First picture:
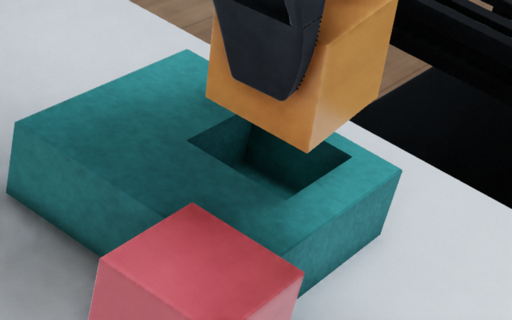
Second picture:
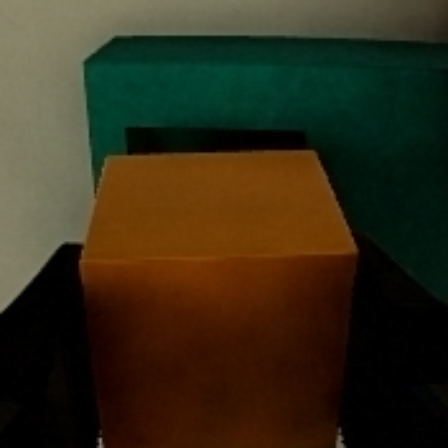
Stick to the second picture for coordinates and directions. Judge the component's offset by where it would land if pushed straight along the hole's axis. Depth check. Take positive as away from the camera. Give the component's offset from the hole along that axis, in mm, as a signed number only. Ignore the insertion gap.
-4.5
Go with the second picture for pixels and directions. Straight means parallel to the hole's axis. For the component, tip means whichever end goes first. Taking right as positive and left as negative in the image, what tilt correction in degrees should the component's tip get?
9°
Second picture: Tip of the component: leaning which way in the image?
Left
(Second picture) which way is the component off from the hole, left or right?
right
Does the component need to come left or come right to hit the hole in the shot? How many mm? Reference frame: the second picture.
Left, 1.3 mm
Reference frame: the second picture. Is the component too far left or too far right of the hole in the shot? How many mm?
Right, 1.3 mm
